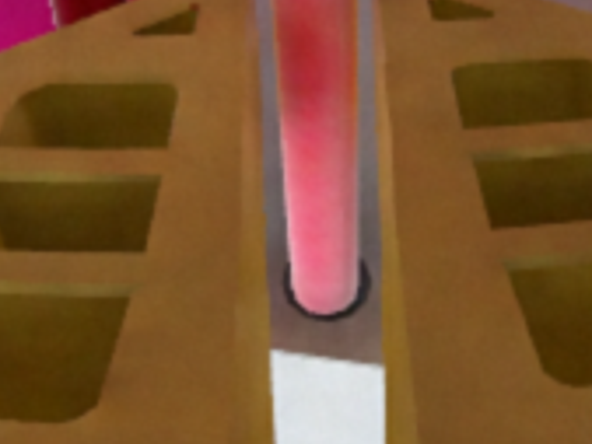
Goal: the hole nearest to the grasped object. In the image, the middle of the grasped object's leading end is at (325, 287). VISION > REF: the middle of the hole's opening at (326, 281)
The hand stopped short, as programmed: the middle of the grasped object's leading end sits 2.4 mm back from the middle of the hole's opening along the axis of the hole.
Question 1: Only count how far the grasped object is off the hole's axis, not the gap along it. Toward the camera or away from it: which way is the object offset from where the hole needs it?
Toward
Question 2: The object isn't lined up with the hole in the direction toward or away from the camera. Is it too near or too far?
Too near
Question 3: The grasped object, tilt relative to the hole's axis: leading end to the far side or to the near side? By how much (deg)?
Far side, 1 degree
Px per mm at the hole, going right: 9.2
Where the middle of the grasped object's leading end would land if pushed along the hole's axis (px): (325, 299)
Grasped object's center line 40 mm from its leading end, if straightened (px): (318, 21)
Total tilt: 1 degree
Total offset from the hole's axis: 2.4 mm
